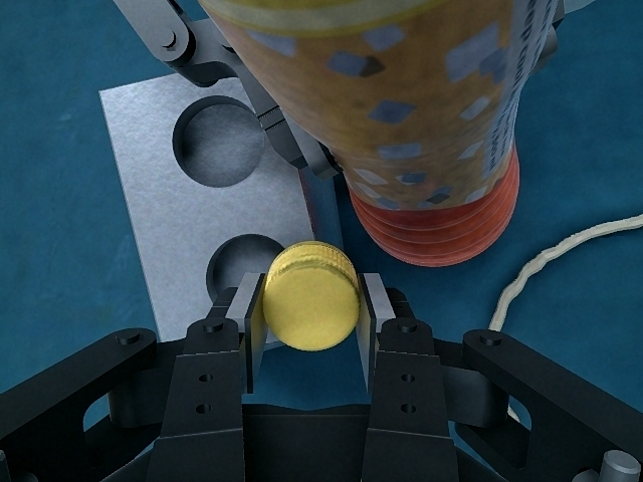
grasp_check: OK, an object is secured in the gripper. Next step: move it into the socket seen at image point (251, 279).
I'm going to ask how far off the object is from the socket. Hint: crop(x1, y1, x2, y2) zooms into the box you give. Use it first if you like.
crop(110, 120, 430, 440)
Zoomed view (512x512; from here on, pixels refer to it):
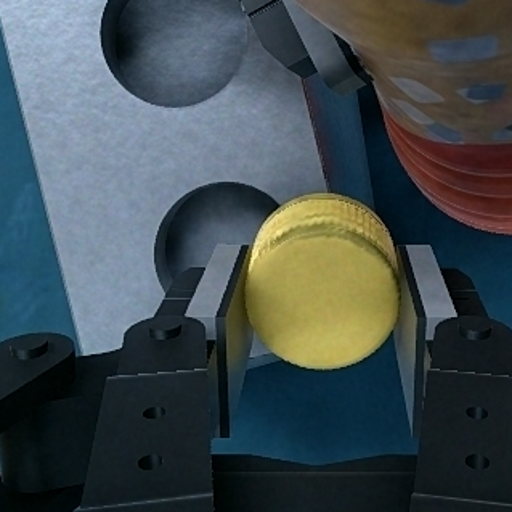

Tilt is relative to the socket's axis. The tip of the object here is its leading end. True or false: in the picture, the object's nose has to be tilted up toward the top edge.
False

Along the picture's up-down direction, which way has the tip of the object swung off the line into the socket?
Upward

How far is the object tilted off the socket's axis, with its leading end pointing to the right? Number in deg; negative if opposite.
-0.3

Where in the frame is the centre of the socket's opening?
(226, 254)

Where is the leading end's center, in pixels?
(323, 262)

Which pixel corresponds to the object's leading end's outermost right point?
(395, 261)

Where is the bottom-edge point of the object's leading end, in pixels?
(323, 327)

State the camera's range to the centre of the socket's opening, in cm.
17.8 cm

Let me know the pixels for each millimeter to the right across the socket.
4.4

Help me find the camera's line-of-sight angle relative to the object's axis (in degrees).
21.7

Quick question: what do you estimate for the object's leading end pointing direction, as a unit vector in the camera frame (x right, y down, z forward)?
[-0.01, -0.29, 0.96]

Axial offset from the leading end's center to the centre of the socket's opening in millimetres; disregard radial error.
Unclear from nearly end-on: about 0 to 14 mm. A look from the side would settle it.

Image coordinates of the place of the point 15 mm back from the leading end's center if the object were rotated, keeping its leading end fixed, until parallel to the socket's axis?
(322, 270)

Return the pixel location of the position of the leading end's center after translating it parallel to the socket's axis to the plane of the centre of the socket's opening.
(324, 256)
